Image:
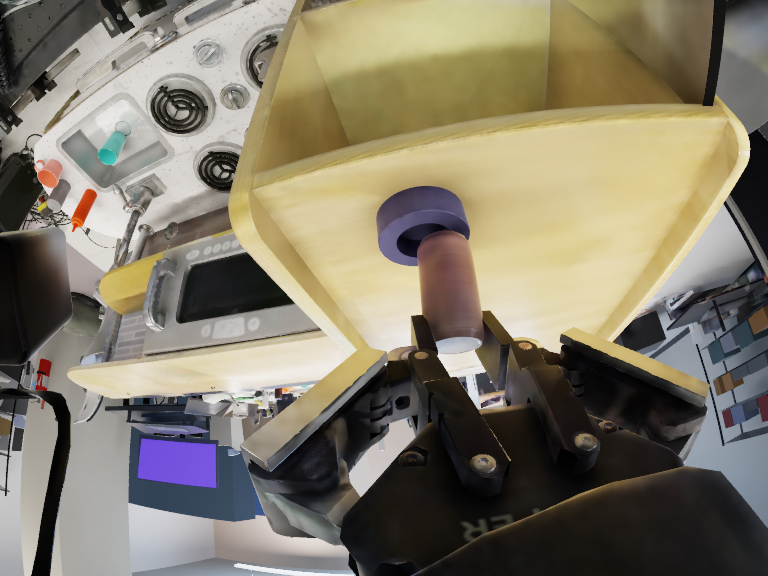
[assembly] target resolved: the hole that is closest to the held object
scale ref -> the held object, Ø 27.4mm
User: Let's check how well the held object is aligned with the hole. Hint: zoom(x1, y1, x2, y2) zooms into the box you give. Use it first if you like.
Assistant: zoom(330, 160, 530, 360)
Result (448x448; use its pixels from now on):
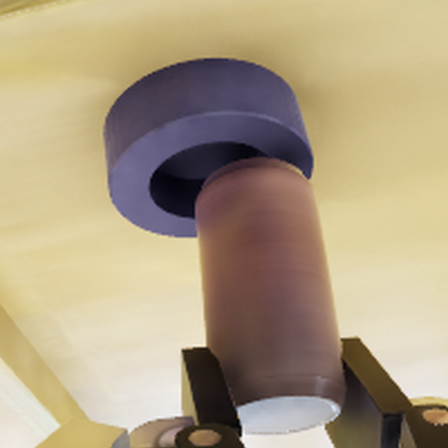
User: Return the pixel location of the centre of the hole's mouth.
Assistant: [212, 182]
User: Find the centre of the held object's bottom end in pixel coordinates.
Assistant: [253, 189]
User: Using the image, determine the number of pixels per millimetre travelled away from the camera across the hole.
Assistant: 2.6
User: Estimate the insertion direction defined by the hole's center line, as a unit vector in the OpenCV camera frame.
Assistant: [-0.09, -0.87, 0.49]
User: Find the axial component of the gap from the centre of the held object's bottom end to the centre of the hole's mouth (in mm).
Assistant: 1.0 mm
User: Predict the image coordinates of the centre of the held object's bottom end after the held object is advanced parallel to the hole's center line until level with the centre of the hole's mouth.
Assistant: [253, 185]
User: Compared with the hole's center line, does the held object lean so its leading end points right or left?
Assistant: right
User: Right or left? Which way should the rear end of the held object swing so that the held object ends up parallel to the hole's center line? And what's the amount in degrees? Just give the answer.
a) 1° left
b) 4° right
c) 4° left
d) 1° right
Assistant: b
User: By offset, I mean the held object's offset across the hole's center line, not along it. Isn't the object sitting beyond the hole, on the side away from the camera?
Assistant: Yes
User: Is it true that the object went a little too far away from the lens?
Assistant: Yes
